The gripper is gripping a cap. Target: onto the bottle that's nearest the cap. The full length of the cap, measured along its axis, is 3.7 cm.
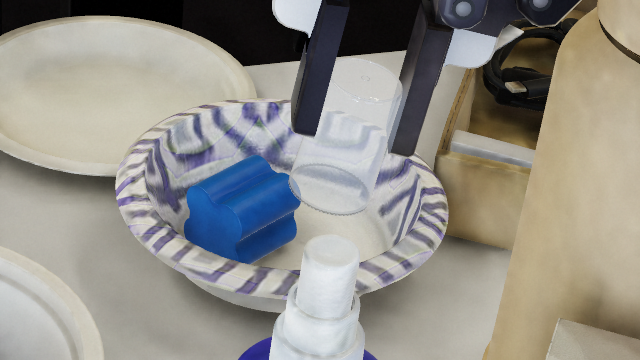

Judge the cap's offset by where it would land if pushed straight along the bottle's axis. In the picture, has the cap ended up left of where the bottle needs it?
Yes

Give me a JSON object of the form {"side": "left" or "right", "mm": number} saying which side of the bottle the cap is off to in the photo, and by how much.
{"side": "left", "mm": 3}

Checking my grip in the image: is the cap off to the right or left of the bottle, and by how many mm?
Left, 3 mm

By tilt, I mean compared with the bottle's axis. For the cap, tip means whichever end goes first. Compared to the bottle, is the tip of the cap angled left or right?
Left.

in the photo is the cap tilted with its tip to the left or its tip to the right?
left

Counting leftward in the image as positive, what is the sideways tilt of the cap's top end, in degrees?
-9°

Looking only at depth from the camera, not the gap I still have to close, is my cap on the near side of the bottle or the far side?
It's on the near side.
